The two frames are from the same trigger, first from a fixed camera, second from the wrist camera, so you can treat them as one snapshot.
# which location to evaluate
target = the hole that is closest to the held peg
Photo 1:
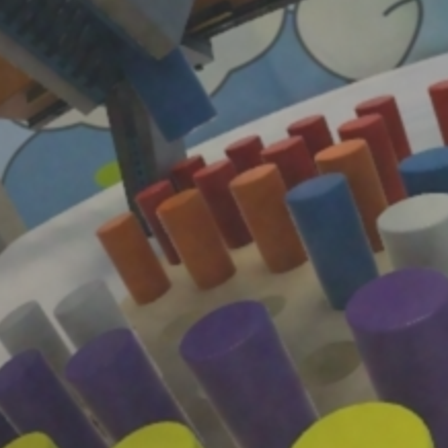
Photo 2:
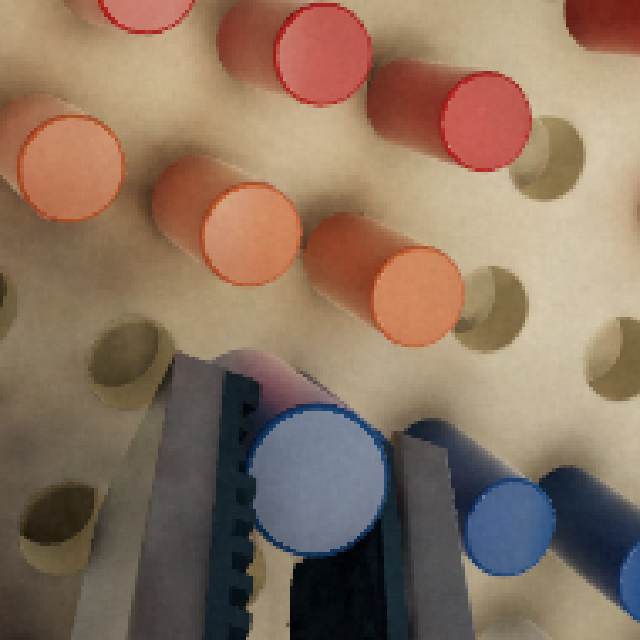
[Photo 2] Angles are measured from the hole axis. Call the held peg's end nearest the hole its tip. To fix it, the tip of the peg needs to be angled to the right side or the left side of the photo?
It needs to be angled to the left side.

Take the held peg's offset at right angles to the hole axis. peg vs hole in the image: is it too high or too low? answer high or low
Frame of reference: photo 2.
high

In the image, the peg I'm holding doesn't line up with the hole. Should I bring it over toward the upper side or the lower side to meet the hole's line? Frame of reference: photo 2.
lower

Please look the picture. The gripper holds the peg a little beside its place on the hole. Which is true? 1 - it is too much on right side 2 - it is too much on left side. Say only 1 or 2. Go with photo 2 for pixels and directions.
1

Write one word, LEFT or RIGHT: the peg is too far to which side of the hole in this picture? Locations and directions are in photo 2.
RIGHT

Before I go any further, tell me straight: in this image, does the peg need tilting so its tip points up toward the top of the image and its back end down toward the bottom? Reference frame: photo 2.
Yes

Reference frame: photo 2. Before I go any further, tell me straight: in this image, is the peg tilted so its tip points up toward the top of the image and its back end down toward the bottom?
No

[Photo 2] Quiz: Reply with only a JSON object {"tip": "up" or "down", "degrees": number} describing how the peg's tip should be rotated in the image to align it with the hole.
{"tip": "up", "degrees": 7}
